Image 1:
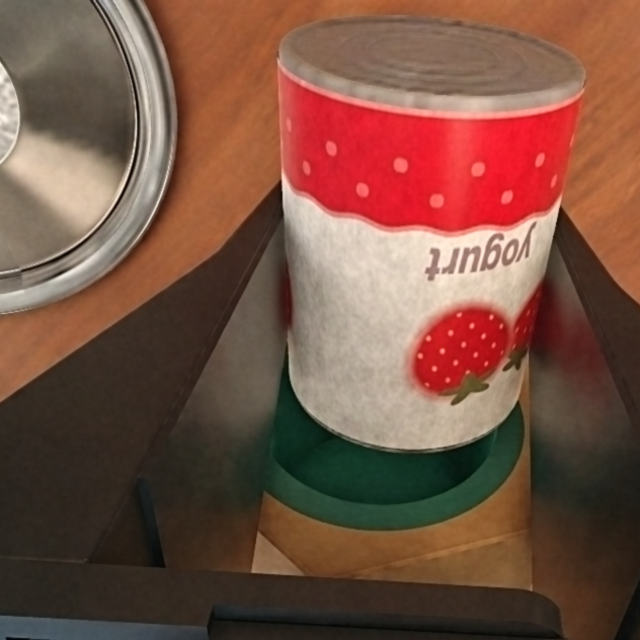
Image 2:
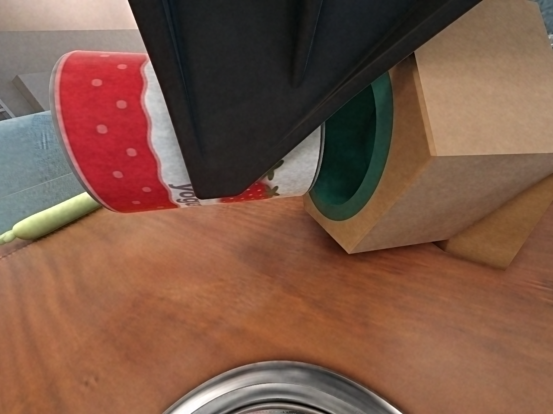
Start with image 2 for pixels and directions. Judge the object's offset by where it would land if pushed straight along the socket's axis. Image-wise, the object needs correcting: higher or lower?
Lower
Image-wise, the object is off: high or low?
High
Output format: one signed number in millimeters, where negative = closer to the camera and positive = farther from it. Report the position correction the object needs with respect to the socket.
-4.1
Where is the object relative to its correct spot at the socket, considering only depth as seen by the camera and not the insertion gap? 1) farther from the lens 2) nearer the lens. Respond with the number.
1
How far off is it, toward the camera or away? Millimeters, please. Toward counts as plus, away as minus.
-4.1 mm
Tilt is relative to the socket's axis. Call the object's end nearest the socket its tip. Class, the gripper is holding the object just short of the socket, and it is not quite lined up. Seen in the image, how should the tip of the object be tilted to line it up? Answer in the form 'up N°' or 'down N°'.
down 2°
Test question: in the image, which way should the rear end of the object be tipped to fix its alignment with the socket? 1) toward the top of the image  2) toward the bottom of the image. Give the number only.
1
